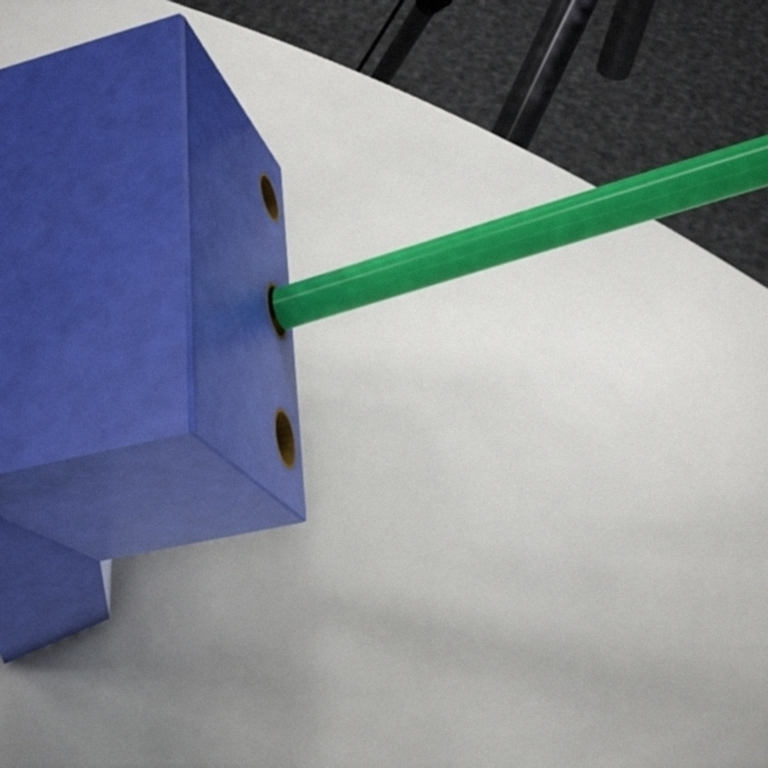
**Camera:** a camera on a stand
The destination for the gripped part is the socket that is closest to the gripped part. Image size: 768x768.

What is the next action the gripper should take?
Swing the gripped part's tail end 2.8 degrees down in the image and 4.1 degrees away from the camera, pivoting on its leading end. Then slide it straight in.
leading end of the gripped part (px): (281, 308)
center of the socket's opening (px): (276, 310)
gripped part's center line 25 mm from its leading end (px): (401, 273)
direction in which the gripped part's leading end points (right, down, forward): [-0.93, 0.24, 0.28]
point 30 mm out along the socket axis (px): (425, 275)
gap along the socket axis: 1.1 mm
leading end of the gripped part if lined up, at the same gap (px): (282, 309)
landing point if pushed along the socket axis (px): (276, 310)
